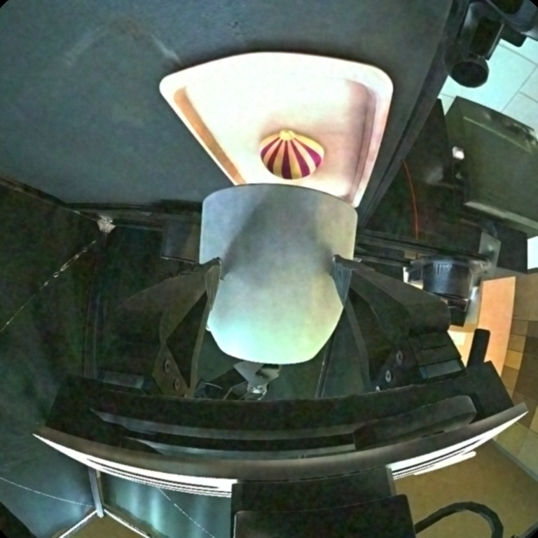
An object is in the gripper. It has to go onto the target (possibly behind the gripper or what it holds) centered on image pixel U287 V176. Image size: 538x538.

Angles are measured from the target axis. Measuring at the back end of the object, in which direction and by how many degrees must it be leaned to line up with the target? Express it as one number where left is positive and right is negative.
+5°
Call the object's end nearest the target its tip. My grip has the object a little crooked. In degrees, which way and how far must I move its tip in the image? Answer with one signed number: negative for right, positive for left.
-5°
